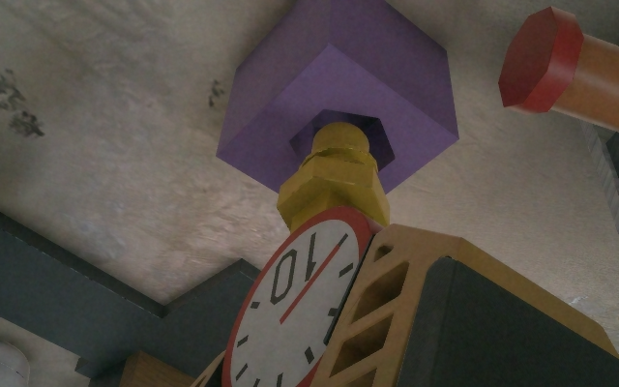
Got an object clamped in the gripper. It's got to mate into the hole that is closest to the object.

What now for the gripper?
Tilt the object's back end 2° right, pivoting on its leading end. Move the object 5.0 mm away from the camera. Then push it straight in.
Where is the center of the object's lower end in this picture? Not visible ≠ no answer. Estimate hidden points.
[341, 140]
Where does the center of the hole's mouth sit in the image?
[342, 149]
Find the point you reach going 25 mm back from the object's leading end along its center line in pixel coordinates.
[334, 206]
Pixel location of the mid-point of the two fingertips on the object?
[326, 299]
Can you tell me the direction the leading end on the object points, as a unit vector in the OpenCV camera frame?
[0.10, -0.69, 0.72]
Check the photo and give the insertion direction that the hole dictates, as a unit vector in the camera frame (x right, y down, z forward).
[0.06, -0.71, 0.70]
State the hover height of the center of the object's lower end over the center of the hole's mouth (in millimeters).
2.0
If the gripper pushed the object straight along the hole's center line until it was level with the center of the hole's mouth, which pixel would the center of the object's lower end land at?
[341, 135]
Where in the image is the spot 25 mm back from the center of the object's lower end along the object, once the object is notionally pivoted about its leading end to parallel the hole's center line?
[338, 208]
